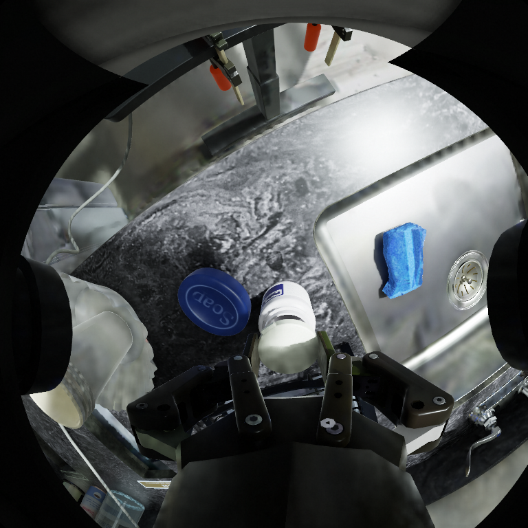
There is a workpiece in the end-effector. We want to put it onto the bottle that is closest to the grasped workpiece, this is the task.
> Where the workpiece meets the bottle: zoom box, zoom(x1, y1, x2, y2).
zoom(220, 290, 320, 390)
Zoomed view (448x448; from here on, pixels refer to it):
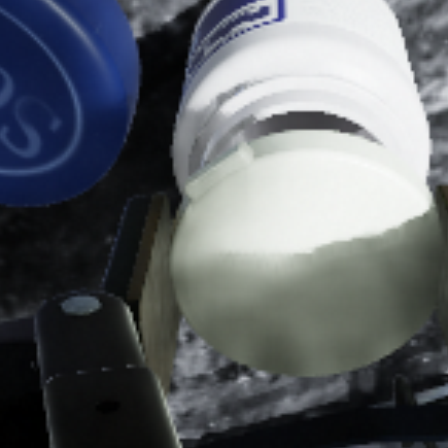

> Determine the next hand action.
Tilt the workpiece's rear end 2 deg nearer to the camera, pivoting on its leading end. Shift the workpiece 1.6 mm further from the camera. Then push it straight on.
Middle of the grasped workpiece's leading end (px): (307, 246)
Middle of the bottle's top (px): (303, 197)
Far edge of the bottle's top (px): (308, 285)
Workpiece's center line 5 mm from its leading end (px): (308, 264)
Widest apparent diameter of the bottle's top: 213 px
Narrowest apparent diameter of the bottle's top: 181 px
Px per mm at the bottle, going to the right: 5.7
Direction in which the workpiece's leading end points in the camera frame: [0.07, -0.28, 0.96]
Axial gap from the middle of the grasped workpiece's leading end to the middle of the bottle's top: 19.0 mm
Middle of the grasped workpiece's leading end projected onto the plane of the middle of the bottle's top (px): (304, 189)
